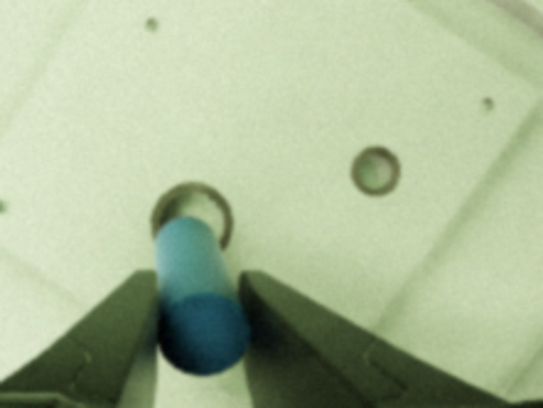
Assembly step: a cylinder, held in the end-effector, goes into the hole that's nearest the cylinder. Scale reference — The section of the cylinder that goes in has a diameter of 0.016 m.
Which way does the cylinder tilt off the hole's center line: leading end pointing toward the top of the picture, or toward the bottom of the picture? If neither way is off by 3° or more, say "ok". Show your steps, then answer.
Leading end at (185, 246)
30 mm back along its center line: (194, 291)
If it were straight, that would be at (191, 257)
The difference has a component of 34.6 px toward the bottom of the picture
At about 4.92 px/mm, that's 34.6 / 4.92 = 7.0 mm
Its back end leans asin(7.0 / 30) = 13° that way, so its leading end points toward the top of the picture
=> Up
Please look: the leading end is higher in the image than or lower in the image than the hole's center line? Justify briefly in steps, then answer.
Leading end at (185, 246), hole at (191, 224)
Gap along the axis ≈ 6.1 mm
Pushed straight in, it lands at (184, 244)
Its miss has a component of 19.6 px toward the bottom of the picture
Scale that way ≈ 3.78 px/mm
Offset = 19.6 / 3.78 = 5.2 mm
=> Lower
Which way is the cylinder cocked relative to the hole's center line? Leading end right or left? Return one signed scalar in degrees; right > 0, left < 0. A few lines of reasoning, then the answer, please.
Leading end at (185, 246)
30 mm back along its center line: (194, 291)
If it were straight, that would be at (191, 257)
The difference has a component of 3.9 px right
At about 4.97 px/mm, that's 3.9 / 4.97 = 0.8 mm
Its back end leans asin(0.8 / 30) = 2° that way, so its leading end points left
=> -2
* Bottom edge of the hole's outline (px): (191, 257)
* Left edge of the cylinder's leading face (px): (154, 246)
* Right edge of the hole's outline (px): (224, 225)
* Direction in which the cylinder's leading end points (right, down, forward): [0.02, -0.32, 0.95]
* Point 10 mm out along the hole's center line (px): (193, 226)
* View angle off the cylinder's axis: 18°
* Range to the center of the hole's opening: 14.8 cm
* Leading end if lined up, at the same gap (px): (192, 225)
